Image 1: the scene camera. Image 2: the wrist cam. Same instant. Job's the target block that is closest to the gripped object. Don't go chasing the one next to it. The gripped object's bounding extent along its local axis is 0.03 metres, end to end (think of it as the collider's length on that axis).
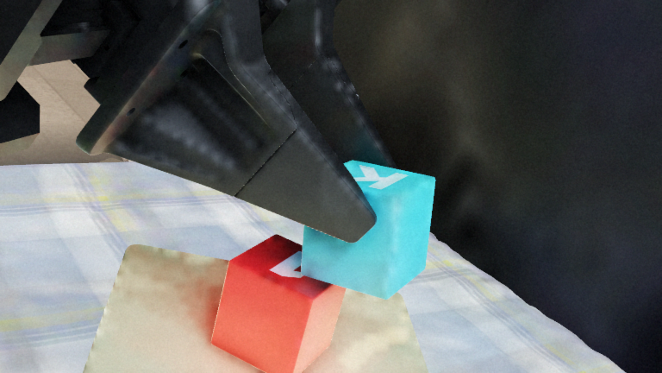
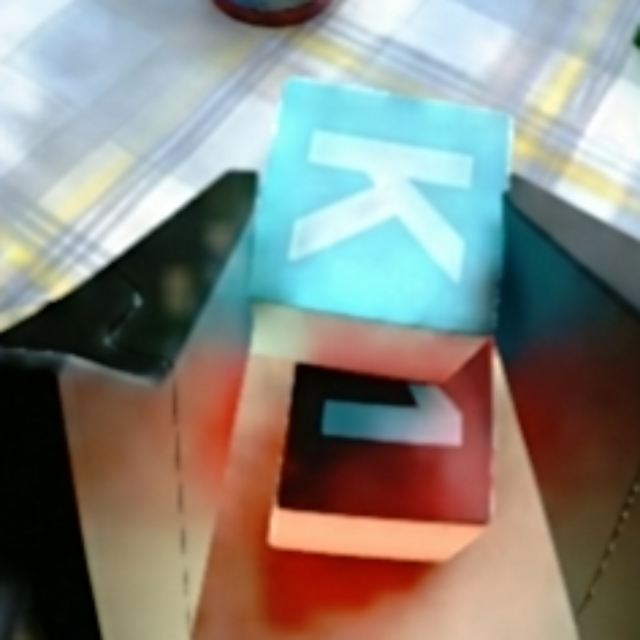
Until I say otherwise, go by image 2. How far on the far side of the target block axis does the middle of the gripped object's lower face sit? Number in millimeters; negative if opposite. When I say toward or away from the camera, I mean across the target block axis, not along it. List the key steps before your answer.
Image 2: bottom at (360, 275), target block at (392, 421)
Image 1: bottom at (364, 272), target block at (292, 263)
Let g be the gap along the axis, d the offset away from image 2's camera, and s the offset to the right in image 2
s ≈ -10.8 mm
In image 2 it looks 17.9 mm out along the axis: 0.34 g + 0.93 d + 0.12 s = 17.9
In image 1 it looks 2.8 mm out along the axis: 0.89 g - 0.25 d - 0.37 s = 2.8
Solving: g = 4.0 mm, d = 19.2 mm
So: 19.2
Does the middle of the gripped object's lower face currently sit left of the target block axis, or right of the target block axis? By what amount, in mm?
Left, 10.8 mm
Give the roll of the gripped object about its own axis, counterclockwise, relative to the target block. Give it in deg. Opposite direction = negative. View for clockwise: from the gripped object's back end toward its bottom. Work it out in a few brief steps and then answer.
Across its bottom, its midline runs from (263, 258) to (456, 291)
Matched to the target block, that would run from (262, 265) to (456, 284)
So it's rolled about 4° clockwise
So: -4
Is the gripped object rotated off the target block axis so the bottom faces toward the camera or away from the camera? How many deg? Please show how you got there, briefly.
Bottom at (360, 275)
30 mm back along its center line: (384, 201)
If it were straight, that would be at (386, 159)
The difference has a component of 37.8 px toward the camera
At about 6.93 px/mm, that's 37.8 / 6.93 = 5.5 mm
Its back end leans asin(5.5 / 30) = 11° that way, so its bottom points away from the camera
So: Away, 11°
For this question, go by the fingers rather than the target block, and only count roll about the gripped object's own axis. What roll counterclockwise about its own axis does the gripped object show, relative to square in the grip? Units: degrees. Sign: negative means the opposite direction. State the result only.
-10
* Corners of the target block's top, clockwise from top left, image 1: (227, 259), (275, 232), (353, 267), (312, 300)
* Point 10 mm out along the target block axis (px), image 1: (300, 235)
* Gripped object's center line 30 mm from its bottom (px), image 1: (372, 178)
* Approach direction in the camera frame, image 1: [-0.24, 0.90, 0.35]
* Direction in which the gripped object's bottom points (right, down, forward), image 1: [-0.07, 0.95, 0.29]
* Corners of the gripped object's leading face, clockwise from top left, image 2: (282, 171), (466, 202), (443, 385), (243, 351)
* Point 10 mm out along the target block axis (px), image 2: (403, 397)
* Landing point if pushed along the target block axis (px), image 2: (357, 288)
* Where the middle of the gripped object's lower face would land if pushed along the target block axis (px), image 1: (360, 283)
